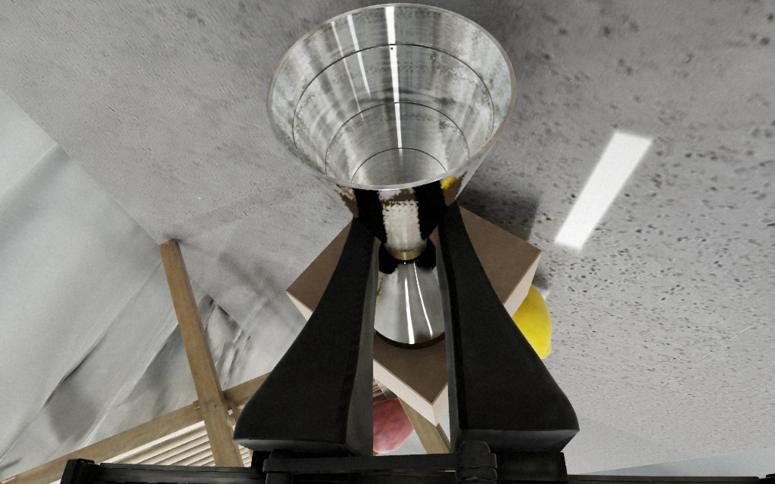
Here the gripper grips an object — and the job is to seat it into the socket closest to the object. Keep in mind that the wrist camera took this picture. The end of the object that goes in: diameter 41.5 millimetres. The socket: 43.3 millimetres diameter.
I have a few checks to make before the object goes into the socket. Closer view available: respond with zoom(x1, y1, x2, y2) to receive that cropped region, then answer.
zoom(130, 0, 610, 480)
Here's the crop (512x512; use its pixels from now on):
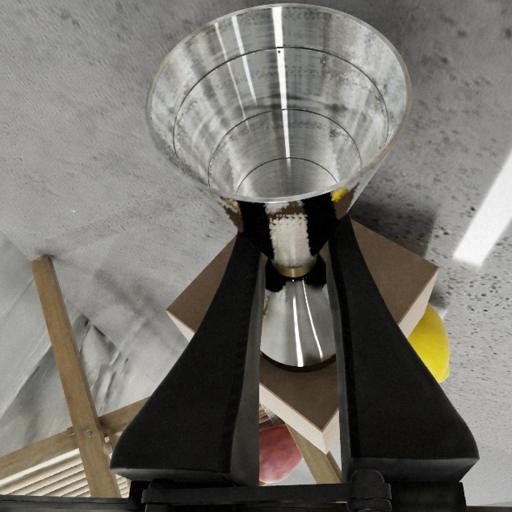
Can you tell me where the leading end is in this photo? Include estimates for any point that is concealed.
(300, 313)
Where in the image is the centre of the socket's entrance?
(301, 321)
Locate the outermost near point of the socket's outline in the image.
(311, 371)
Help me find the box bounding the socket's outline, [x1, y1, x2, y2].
[249, 275, 355, 372]
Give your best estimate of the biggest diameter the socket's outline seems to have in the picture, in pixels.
106
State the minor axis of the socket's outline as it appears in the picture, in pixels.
97
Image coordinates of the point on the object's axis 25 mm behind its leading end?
(297, 287)
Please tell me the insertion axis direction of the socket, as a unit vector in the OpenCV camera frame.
[0.12, 0.51, 0.85]
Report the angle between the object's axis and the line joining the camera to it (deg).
20
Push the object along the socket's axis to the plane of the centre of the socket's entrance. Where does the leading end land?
(302, 325)
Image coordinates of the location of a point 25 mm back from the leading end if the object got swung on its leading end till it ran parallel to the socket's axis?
(294, 282)
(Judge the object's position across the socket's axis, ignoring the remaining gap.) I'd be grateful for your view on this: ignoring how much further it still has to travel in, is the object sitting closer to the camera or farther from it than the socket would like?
closer
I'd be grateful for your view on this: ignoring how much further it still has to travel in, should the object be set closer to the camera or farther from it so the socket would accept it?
farther
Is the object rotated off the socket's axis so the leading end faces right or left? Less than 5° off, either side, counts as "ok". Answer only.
ok
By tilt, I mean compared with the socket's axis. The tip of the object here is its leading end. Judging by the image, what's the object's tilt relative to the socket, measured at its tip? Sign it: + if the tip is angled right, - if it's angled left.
-2°
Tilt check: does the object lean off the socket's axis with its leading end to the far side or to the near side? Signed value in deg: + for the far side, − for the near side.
4
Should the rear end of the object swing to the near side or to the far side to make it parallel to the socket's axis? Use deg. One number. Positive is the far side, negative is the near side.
4
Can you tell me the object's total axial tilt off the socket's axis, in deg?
5
